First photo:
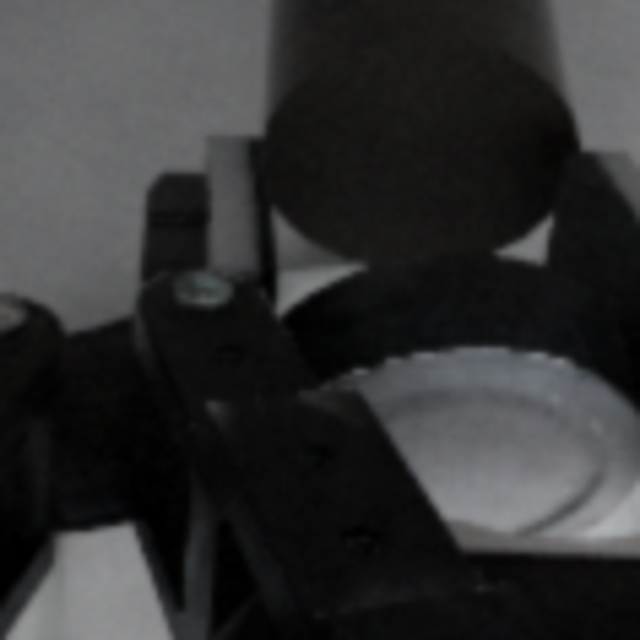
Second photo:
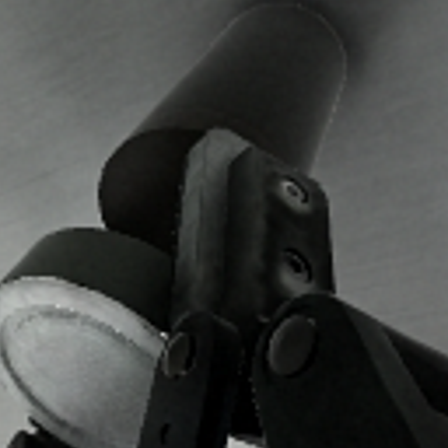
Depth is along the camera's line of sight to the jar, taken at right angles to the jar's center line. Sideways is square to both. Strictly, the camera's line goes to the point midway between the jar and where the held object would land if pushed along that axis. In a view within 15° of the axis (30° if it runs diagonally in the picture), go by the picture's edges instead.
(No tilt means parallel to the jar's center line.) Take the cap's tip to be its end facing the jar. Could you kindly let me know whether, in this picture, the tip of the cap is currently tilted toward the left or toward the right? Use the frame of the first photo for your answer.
The tip is tilted toward the left.
